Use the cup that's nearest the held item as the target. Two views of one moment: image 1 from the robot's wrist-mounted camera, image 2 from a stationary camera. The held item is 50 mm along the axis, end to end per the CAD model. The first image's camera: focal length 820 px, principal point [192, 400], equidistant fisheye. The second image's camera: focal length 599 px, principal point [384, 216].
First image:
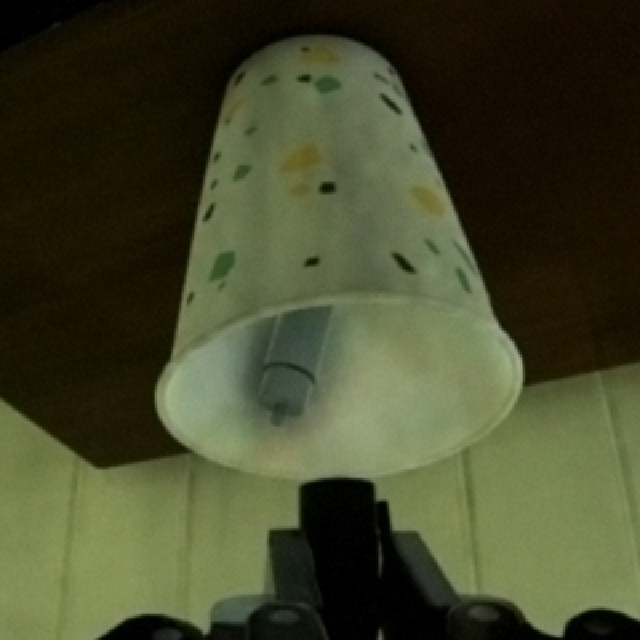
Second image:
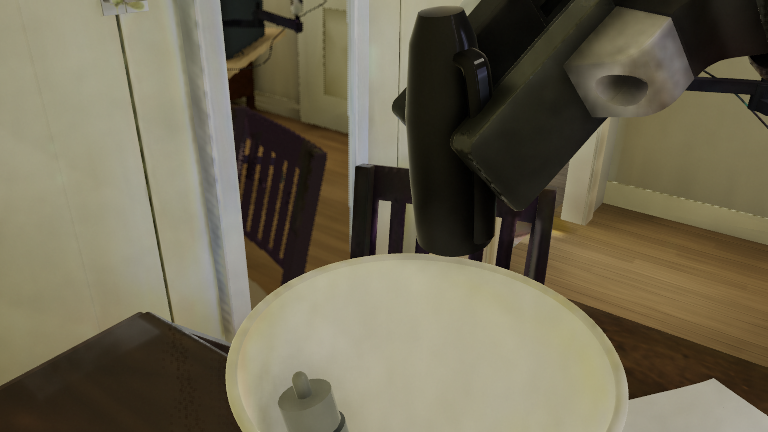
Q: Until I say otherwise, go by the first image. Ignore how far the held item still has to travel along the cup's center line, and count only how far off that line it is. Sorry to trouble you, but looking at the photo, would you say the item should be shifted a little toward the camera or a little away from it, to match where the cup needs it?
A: away

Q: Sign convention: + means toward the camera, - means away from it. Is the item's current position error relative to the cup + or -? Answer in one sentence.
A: The error is +.

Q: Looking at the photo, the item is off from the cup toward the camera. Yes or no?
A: Yes

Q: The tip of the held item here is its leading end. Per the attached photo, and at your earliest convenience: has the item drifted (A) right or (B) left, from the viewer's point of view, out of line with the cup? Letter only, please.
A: B

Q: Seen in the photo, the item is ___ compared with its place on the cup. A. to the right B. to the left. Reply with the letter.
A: B

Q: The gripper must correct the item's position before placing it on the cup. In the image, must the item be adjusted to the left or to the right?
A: To the right

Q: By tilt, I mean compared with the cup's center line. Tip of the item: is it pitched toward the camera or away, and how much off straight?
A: Toward, 8°

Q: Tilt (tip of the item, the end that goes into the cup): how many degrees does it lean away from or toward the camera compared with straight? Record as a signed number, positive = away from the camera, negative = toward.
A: -8°

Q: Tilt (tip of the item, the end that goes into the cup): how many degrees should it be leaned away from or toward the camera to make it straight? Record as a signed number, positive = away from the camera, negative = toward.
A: 8°
